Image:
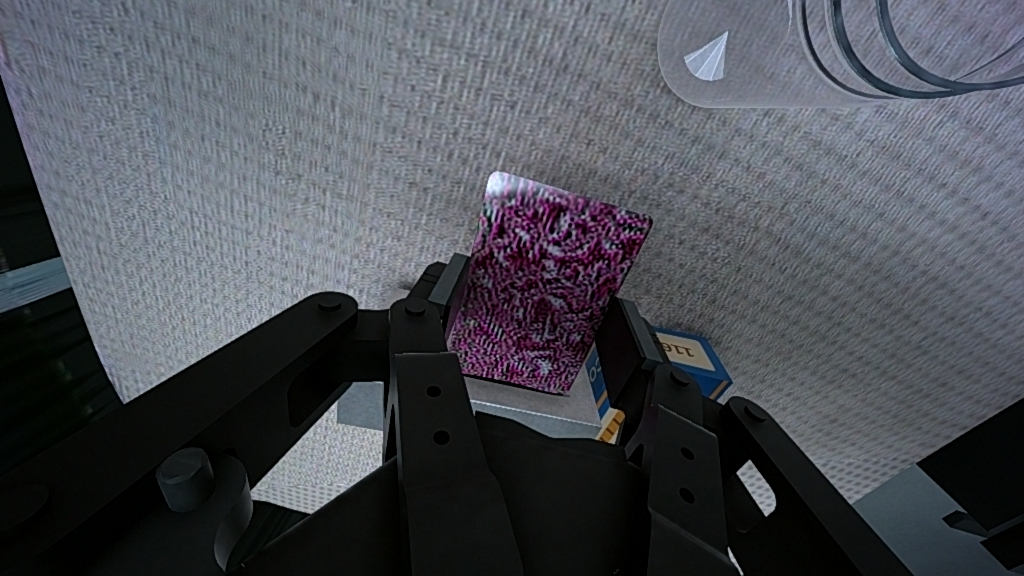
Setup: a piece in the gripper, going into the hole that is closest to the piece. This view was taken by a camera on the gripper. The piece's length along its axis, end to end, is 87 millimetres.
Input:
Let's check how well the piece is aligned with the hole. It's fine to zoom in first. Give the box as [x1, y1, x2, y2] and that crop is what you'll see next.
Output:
[270, 140, 650, 520]
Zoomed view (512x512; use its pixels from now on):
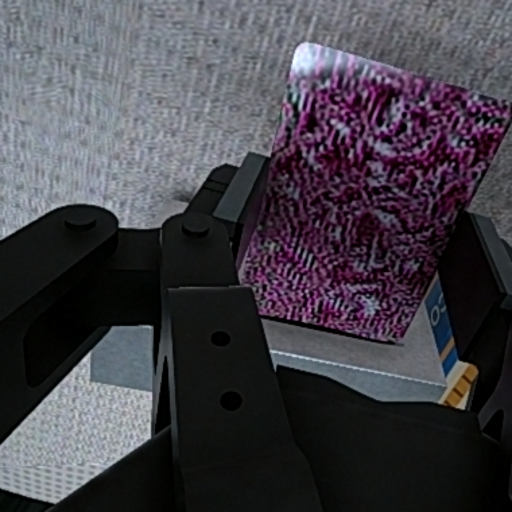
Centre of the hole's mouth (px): [317, 326]
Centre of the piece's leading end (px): [319, 326]
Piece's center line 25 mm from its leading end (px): [340, 268]
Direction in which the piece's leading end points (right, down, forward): [-0.26, 0.84, 0.47]
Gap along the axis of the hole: 0.0079 m
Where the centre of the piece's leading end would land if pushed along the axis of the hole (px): [313, 342]
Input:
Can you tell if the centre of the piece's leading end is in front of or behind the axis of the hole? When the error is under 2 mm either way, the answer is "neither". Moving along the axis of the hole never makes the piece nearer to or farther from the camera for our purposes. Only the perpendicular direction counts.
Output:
In front
